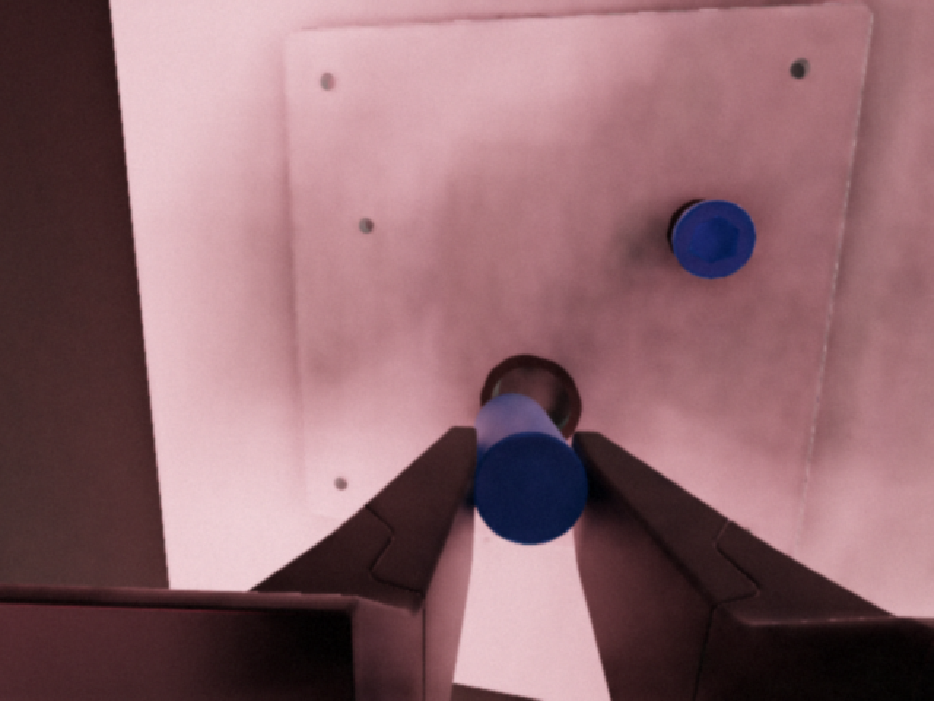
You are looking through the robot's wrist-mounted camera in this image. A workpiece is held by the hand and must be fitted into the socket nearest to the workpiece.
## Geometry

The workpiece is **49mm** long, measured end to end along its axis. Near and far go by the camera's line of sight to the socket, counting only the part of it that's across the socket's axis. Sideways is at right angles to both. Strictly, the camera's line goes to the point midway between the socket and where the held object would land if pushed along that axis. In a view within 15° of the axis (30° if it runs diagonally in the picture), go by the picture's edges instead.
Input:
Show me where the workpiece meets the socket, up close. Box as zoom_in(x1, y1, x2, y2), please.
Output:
zoom_in(260, 240, 620, 600)
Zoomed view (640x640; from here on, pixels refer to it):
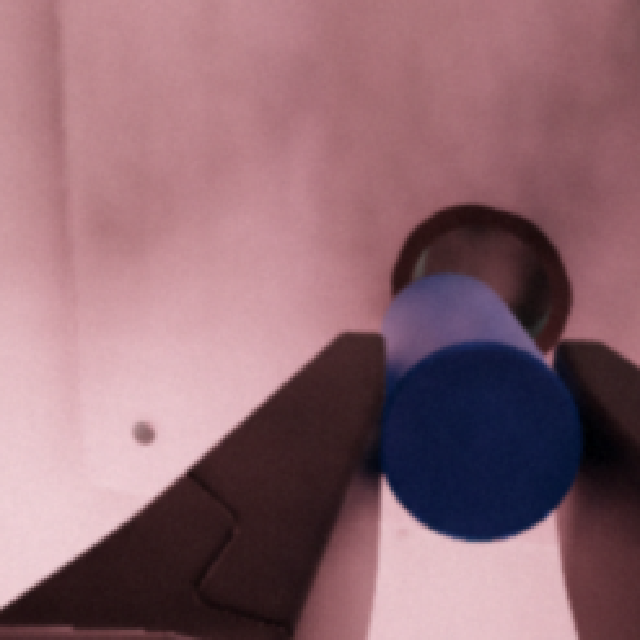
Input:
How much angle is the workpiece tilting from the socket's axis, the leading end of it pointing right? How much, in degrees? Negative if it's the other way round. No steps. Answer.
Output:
-7
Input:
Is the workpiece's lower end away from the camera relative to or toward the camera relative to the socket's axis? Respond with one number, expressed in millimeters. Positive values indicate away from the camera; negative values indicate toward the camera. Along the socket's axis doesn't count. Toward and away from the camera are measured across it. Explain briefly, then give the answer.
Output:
Leading end at (446, 337), socket at (480, 294)
Gap along the axis ≈ 3.7 mm
Pushed straight in, it lands at (452, 327)
Its miss has a component of 42.2 px away from the camera
Scale that way ≈ 7.68 px/mm
Offset = 42.2 / 7.68 = 5.5 mm
Answer: 5.5
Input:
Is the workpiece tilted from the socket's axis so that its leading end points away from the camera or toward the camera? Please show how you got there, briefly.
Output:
Leading end at (446, 337)
30 mm back along its center line: (463, 389)
If it were straight, that would be at (390, 442)
The difference has a component of 75.0 px toward the camera
At about 9.54 px/mm, that's 75.0 / 9.54 = 7.9 mm
Its rear end leans asin(7.9 / 30) = 15° that way, so its leading end points away from the camera
Answer: Away
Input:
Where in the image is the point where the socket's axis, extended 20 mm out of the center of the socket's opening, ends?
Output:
(451, 351)
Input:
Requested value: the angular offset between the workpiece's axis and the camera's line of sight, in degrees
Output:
10
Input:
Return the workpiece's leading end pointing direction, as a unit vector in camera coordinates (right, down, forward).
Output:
[0.02, -0.05, 1.00]
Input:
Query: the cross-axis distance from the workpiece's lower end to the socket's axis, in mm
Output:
5.6
